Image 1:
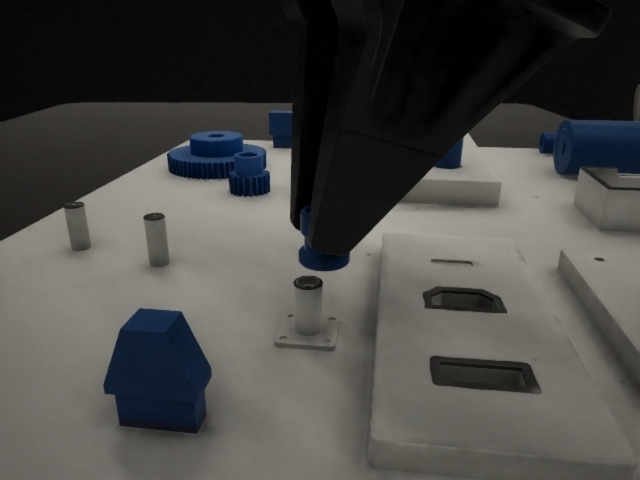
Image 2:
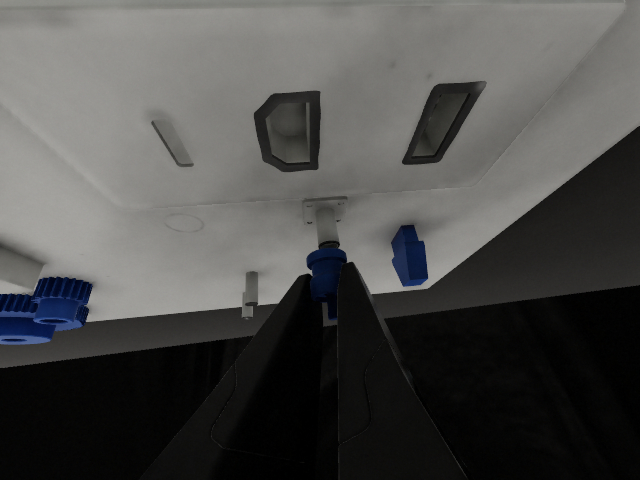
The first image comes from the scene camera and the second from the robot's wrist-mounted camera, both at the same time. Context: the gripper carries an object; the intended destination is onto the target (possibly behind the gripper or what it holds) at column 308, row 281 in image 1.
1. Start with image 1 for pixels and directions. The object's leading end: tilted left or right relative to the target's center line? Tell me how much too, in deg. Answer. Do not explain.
0 degrees
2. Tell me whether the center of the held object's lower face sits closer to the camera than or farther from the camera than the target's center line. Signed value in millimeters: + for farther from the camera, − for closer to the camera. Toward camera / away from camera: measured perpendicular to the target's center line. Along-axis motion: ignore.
1.5
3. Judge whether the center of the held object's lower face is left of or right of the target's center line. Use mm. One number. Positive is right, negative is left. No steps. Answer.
4.5
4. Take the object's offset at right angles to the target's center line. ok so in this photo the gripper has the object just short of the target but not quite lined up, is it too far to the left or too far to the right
too far to the right
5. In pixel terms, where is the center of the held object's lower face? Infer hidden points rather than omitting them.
(324, 261)
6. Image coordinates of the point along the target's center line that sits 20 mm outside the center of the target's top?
(307, 214)
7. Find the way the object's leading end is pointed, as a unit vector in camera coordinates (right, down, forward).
[-0.01, 0.93, 0.37]
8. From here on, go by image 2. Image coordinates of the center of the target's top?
(329, 246)
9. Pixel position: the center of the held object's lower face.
(326, 256)
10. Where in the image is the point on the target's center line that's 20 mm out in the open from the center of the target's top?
(336, 298)
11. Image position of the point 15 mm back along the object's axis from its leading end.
(331, 297)
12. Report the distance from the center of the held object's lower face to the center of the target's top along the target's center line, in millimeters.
5.6
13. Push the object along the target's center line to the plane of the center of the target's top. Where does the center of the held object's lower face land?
(324, 242)
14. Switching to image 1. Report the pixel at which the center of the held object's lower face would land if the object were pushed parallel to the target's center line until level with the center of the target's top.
(324, 279)
